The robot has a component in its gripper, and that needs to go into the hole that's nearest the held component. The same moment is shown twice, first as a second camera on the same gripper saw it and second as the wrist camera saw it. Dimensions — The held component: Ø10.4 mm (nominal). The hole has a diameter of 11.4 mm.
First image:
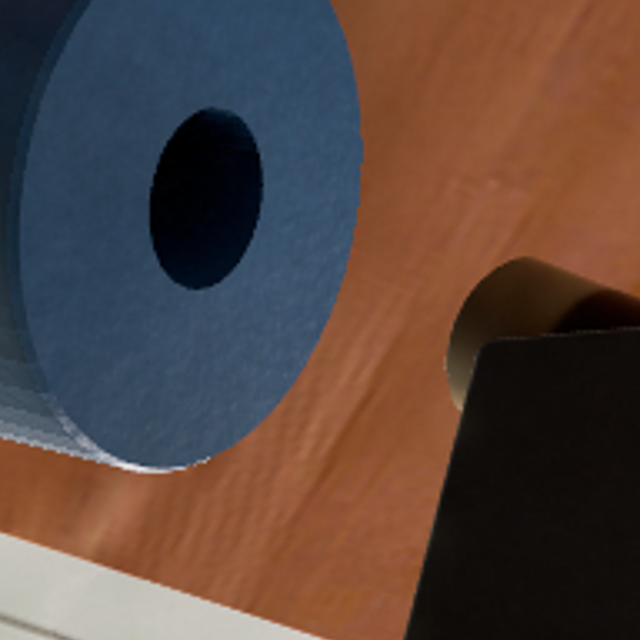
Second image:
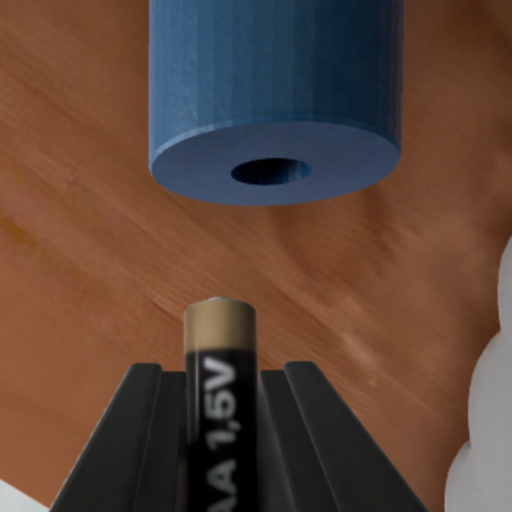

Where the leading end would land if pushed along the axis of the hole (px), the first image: (241, 284)

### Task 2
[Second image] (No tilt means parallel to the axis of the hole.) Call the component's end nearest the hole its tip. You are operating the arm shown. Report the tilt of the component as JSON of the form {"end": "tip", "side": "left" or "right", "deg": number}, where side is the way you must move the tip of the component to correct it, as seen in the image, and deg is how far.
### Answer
{"end": "tip", "side": "right", "deg": 2}
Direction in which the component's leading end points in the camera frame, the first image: [-0.72, -0.29, 0.63]
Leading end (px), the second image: (219, 301)
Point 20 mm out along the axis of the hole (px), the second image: (268, 314)
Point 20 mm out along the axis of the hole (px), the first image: (484, 245)
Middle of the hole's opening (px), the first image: (207, 199)
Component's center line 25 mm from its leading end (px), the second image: (222, 476)
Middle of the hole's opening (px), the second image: (270, 172)
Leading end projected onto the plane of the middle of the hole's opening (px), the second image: (221, 172)
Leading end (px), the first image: (485, 330)

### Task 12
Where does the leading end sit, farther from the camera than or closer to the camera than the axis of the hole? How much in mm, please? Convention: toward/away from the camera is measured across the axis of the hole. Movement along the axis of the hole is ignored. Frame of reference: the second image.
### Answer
Closer, 1 mm

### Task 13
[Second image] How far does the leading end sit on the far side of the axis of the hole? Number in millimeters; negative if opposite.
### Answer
-1

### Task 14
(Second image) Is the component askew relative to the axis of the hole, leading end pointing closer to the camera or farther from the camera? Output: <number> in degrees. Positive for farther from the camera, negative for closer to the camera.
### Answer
13
